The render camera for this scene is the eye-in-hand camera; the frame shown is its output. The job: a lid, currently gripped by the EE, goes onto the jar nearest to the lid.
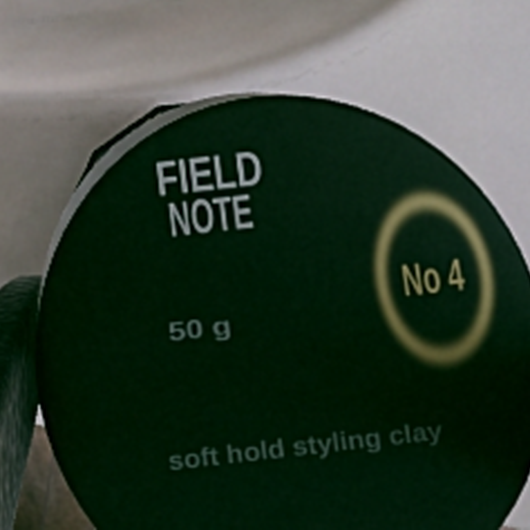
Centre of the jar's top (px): (214, 257)
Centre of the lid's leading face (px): (258, 313)
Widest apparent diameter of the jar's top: 337 px
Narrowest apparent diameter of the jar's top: 313 px
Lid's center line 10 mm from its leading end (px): (275, 333)
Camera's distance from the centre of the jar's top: 17.1 cm
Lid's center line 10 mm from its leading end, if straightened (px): (266, 324)
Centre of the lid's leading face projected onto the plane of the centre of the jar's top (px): (240, 290)

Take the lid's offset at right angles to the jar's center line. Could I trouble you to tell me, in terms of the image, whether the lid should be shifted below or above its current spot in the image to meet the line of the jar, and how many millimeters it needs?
Above, 6 mm

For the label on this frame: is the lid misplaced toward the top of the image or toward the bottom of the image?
Bottom

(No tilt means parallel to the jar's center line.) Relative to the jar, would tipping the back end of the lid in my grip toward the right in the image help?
No

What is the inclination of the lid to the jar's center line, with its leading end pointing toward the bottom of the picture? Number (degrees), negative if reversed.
-8

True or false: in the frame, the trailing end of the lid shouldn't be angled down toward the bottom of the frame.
True
